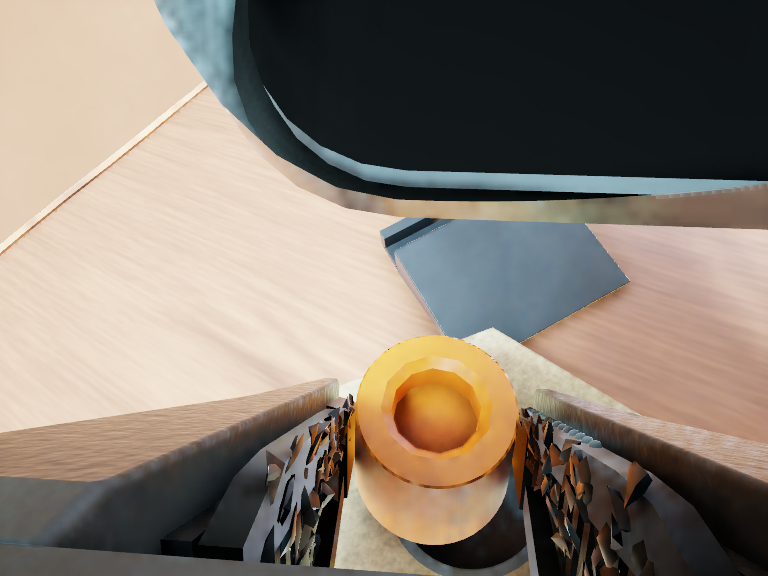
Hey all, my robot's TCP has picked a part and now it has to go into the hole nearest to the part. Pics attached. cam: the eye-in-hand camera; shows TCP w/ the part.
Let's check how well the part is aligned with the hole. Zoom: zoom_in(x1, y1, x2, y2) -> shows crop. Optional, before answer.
zoom_in(310, 226, 660, 576)
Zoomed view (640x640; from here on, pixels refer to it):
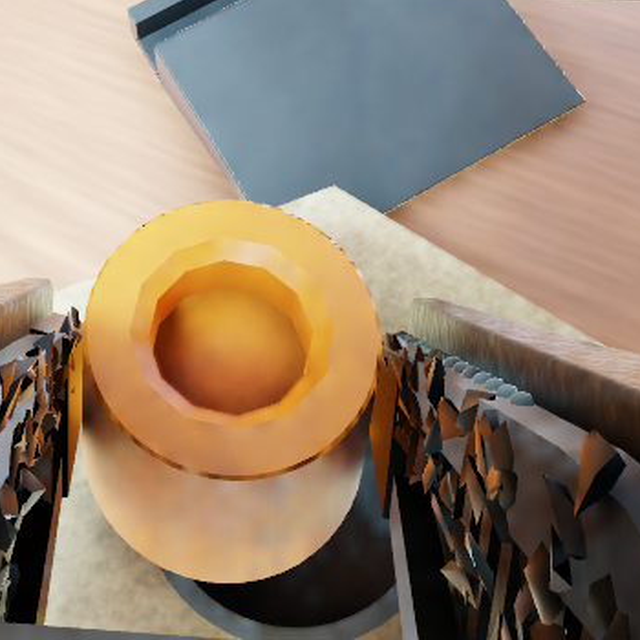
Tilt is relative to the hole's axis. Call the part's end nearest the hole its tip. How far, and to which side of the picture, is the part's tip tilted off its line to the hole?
9.1° to the left
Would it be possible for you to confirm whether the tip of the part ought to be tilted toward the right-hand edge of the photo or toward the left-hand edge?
It ought to be tilted toward the right-hand edge.
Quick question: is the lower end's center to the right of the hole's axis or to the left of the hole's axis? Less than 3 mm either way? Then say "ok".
left
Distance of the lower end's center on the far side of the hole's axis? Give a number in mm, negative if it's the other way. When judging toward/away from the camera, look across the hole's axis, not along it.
2.7
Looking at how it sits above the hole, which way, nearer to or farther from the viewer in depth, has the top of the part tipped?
Toward the viewer
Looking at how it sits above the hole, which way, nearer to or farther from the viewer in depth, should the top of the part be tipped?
Away from the viewer
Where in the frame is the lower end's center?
[221, 431]
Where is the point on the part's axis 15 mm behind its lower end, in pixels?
[226, 382]
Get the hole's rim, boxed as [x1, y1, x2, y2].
[157, 353, 430, 626]
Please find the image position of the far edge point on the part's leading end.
[178, 307]
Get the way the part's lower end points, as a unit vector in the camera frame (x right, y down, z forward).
[0.04, 0.57, 0.82]
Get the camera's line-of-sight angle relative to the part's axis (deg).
17.6
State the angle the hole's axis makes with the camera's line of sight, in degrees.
19.1
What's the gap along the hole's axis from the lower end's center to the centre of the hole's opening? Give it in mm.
13.2 mm
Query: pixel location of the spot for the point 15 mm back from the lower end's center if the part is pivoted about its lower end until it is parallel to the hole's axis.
[196, 373]
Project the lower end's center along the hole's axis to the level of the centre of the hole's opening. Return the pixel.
[239, 473]
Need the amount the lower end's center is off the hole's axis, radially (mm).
5.8
